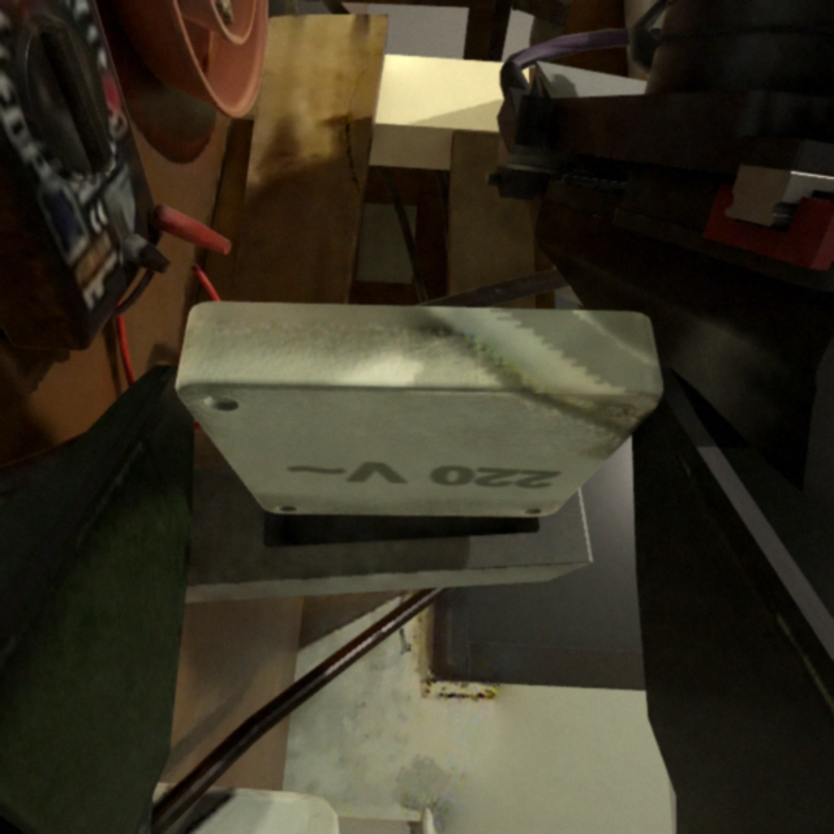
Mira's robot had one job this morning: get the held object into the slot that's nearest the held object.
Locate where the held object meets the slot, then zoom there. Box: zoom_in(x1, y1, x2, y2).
zoom_in(180, 270, 630, 720)
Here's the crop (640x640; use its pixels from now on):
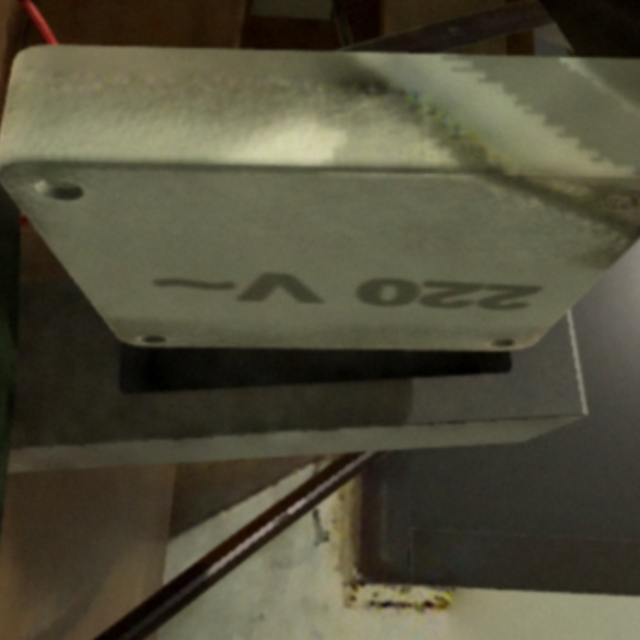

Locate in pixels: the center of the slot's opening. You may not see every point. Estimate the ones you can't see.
(316, 341)

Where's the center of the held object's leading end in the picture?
(328, 313)

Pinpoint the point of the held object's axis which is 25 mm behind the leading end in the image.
(332, 270)

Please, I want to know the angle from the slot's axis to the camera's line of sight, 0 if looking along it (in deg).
12.2

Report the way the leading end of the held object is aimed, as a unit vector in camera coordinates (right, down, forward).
[-0.04, 0.41, 0.91]

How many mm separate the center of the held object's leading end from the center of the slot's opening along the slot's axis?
Hard to tell when looking along the axis: probably 0 to 17 mm. A look from the side would settle it.

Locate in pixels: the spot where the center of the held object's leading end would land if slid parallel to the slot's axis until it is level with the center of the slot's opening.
(326, 328)

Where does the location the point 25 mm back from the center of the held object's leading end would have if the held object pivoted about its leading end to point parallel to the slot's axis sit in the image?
(331, 277)

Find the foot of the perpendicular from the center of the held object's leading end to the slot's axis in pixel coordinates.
(316, 327)

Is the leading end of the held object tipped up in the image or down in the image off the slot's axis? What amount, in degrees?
2.8° down

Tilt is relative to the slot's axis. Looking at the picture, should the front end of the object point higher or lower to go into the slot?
higher

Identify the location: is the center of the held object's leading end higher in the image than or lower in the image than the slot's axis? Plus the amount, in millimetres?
2.9 mm higher

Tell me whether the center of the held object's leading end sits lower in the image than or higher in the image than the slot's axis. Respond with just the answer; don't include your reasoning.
higher

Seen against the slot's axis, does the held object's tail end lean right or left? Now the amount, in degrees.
0.3° right

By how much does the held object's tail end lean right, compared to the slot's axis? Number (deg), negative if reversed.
0.3

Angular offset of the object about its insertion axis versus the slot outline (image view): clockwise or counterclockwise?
clockwise

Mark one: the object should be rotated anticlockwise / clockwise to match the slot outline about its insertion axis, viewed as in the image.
anticlockwise
